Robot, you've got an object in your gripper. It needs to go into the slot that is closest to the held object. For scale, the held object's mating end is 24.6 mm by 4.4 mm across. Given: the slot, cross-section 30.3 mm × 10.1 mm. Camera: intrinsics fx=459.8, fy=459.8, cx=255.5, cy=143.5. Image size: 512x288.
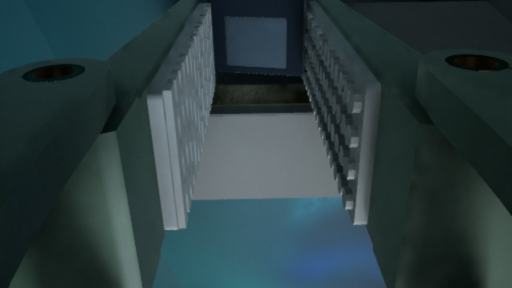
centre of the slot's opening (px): (260, 94)
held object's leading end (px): (258, 71)
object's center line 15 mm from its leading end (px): (257, 14)
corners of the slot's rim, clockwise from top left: (207, 85), (312, 84), (317, 103), (205, 105)
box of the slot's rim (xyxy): [205, 84, 317, 105]
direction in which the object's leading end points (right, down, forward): [0.02, 0.90, 0.44]
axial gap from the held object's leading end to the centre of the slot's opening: 7.4 mm
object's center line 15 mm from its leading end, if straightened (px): (257, 17)
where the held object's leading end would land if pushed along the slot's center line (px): (258, 94)
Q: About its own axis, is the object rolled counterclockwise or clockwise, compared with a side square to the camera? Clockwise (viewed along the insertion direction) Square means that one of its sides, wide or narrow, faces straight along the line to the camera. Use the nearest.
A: clockwise
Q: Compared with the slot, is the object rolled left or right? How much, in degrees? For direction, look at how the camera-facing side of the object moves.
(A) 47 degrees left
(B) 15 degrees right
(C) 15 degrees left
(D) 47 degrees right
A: C
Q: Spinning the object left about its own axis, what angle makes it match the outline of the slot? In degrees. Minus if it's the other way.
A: -15
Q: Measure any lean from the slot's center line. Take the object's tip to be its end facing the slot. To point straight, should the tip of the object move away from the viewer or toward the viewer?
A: away
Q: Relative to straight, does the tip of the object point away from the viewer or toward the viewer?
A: toward
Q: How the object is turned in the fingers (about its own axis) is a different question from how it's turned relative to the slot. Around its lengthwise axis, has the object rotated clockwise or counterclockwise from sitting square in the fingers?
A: clockwise
